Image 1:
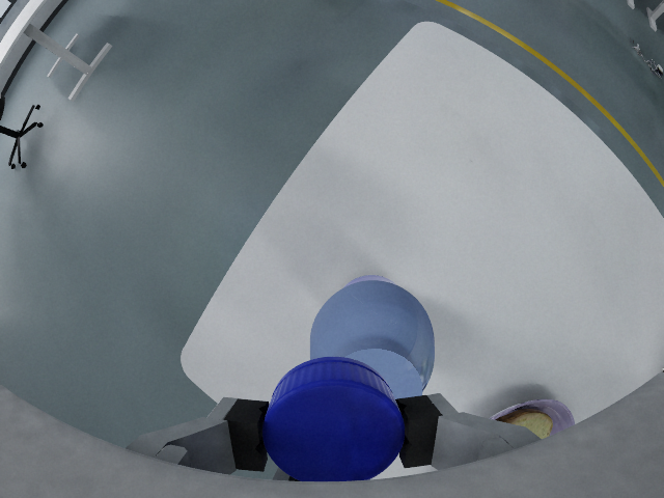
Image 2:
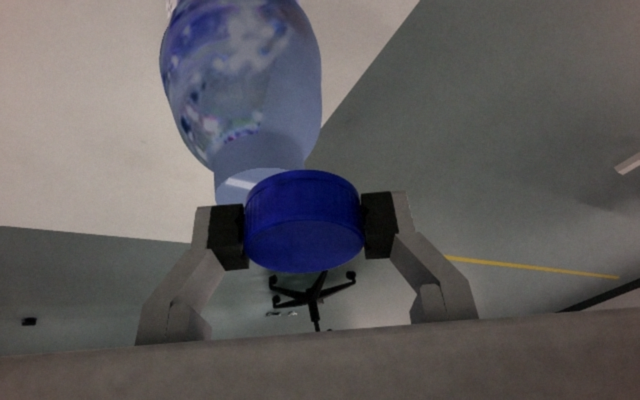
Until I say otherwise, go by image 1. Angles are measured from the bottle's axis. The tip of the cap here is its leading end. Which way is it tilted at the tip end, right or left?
left
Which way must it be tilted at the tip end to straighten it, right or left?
right
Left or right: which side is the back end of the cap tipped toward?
Right
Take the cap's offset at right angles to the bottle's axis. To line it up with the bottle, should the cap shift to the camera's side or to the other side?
the camera's side
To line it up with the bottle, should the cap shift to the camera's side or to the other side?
the camera's side
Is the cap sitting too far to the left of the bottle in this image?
Yes
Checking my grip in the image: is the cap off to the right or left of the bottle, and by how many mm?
Left, 13 mm
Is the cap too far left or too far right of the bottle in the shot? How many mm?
Left, 13 mm
